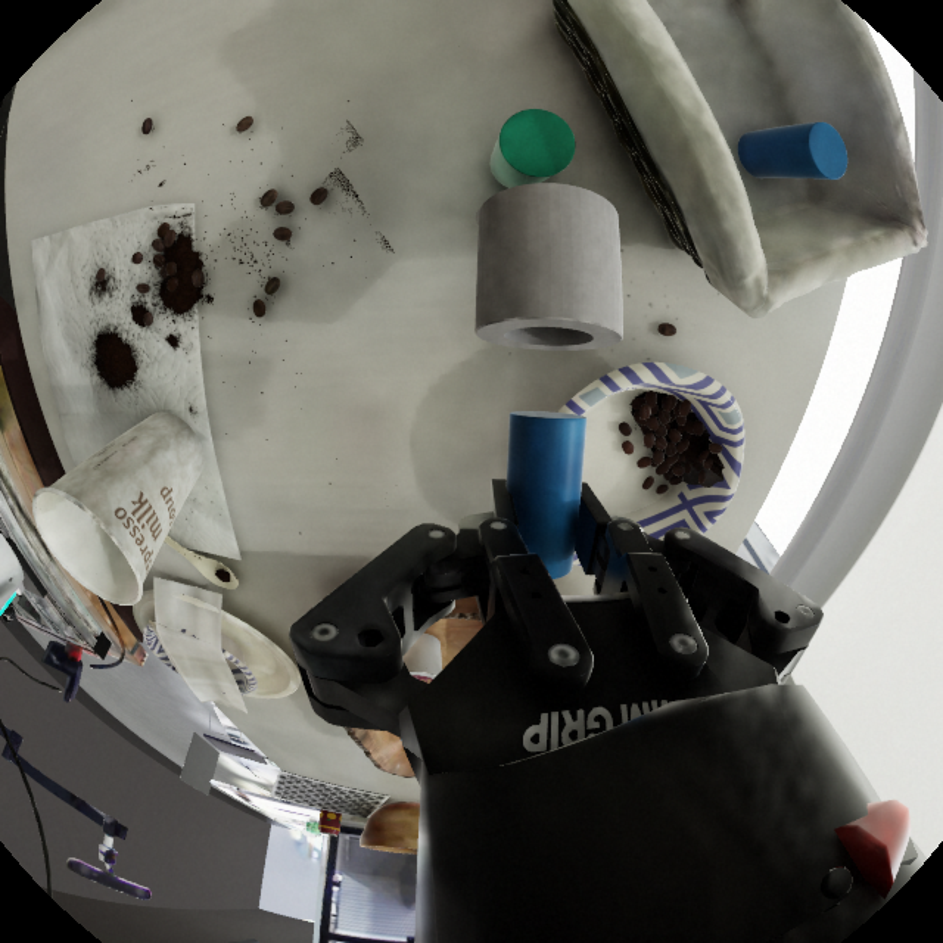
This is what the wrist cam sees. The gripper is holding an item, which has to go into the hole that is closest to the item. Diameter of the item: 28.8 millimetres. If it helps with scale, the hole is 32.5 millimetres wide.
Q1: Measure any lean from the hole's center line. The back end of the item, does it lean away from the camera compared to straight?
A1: Yes
